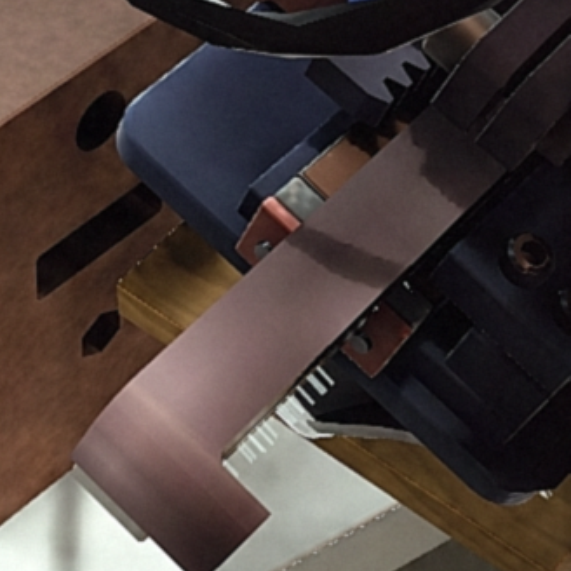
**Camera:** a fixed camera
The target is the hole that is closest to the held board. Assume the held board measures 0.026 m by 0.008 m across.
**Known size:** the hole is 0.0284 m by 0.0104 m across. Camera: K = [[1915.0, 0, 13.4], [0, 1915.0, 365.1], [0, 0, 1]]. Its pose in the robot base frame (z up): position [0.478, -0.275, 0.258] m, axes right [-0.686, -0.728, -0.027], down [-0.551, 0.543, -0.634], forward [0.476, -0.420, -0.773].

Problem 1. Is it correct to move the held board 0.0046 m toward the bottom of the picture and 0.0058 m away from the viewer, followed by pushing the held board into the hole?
No. That move goes the wrong way. Tilt the held board's rear end 3° toward the bottom of the picture and 2° toward the viewer, pivoting on its leading end. Roll it 5° clockwise, as seen from its rear end. Move the held board 0.0046 m toward the bottom of the picture and 0.0058 m toward the viewer. Then push it straight in.

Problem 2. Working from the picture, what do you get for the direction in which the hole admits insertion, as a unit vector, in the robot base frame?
[1.00, 0.00, 0.00]

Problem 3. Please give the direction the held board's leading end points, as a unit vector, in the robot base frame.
[1.00, 0.06, 0.01]

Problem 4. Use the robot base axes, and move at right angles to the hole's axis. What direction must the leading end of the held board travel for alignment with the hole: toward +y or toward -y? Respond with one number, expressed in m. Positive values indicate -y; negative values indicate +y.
-0.0070

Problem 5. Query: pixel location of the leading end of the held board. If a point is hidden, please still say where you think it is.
(168, 247)

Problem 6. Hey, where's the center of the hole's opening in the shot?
(100, 233)

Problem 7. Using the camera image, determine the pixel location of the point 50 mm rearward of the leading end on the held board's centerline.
(426, 413)

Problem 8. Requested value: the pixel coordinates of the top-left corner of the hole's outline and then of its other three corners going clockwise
(35, 258), (163, 165), (162, 210), (37, 302)

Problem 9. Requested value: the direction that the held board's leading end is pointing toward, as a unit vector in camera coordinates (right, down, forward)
[-0.73, -0.52, 0.44]

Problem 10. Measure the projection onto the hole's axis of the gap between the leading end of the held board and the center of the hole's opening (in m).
0.0083 m

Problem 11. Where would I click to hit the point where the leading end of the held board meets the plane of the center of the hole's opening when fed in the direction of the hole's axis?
(131, 220)

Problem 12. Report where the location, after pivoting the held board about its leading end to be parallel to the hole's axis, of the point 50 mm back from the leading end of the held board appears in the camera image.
(412, 425)
